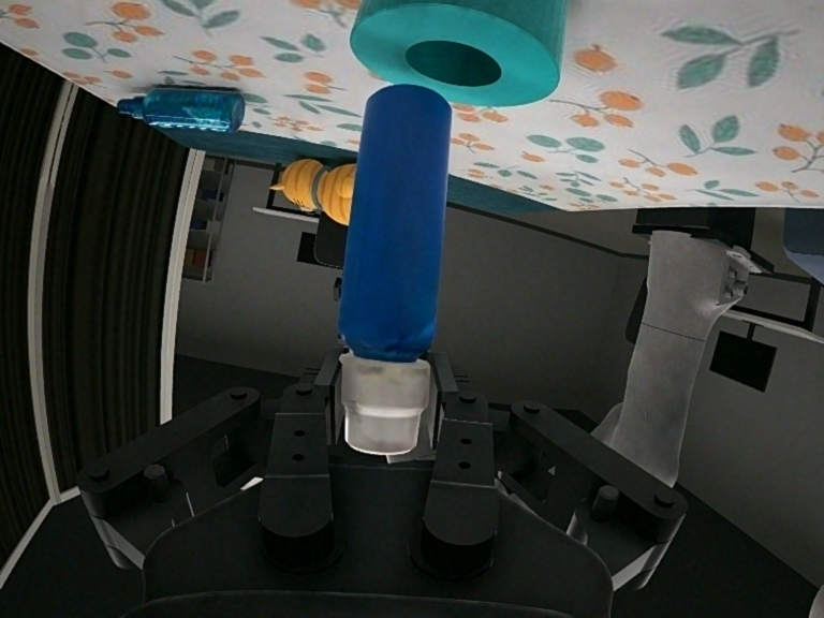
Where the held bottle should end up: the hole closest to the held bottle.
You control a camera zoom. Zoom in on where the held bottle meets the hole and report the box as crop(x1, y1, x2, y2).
crop(200, 0, 690, 490)
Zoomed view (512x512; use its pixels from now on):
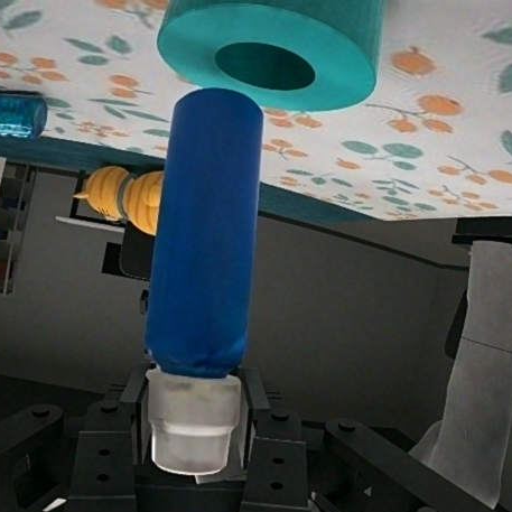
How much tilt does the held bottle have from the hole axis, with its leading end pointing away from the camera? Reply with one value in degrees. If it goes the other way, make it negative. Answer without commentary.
+10
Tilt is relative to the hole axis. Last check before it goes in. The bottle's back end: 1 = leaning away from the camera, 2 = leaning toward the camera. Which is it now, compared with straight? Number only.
2
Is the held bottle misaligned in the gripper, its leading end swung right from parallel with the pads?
yes
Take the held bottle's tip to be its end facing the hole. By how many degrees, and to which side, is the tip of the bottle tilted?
6° to the left
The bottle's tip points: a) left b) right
a
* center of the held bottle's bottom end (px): (219, 109)
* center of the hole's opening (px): (264, 68)
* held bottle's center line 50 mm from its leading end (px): (206, 230)
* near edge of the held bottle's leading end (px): (221, 86)
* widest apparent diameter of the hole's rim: 102 px
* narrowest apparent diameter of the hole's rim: 44 px
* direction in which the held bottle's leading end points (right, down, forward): [0.09, -1.00, 0.03]
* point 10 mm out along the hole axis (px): (260, 89)
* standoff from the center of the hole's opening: 22.3 mm
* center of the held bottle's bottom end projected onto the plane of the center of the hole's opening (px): (230, 61)
